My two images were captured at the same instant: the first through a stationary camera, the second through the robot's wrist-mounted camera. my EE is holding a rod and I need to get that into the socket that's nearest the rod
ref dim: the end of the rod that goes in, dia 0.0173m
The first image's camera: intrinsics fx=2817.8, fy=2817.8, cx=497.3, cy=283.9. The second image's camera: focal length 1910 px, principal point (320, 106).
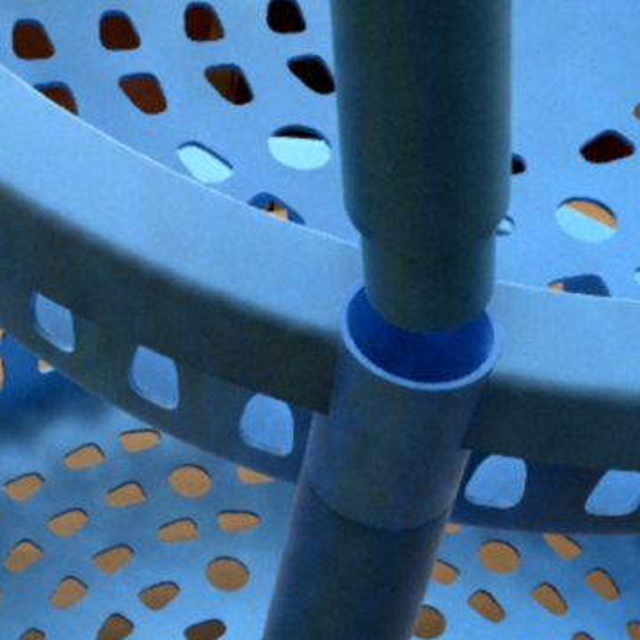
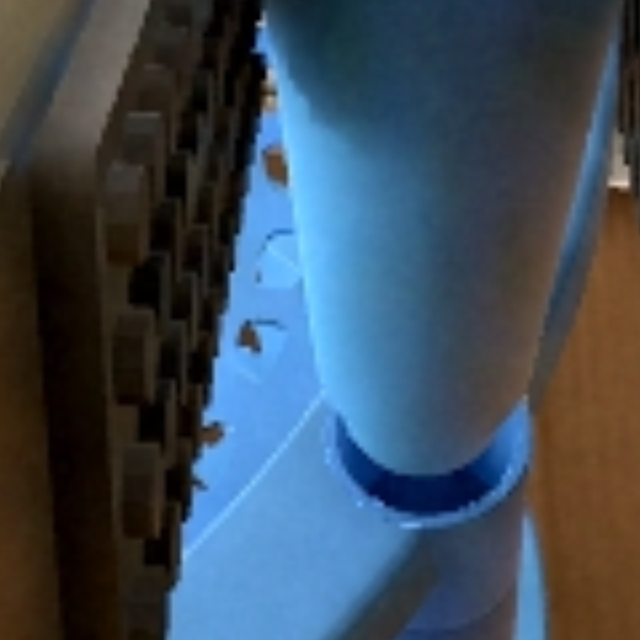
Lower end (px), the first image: (429, 284)
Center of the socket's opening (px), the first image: (420, 327)
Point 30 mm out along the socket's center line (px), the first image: (464, 165)
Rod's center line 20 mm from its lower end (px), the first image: (426, 184)
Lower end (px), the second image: (422, 396)
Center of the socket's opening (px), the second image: (427, 431)
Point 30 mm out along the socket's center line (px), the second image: (424, 284)
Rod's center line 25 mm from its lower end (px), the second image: (425, 324)
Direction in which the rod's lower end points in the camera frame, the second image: [0.04, 0.41, 0.91]
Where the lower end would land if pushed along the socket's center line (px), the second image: (423, 432)
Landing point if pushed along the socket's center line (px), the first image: (418, 324)

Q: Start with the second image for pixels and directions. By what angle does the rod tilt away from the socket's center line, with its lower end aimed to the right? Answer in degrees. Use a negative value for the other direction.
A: -1

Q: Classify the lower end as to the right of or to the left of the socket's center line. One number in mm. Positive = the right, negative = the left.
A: -0.4

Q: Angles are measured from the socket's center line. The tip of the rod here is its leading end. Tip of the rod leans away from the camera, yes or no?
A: Yes

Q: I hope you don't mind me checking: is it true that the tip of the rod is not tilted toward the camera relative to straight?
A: Yes
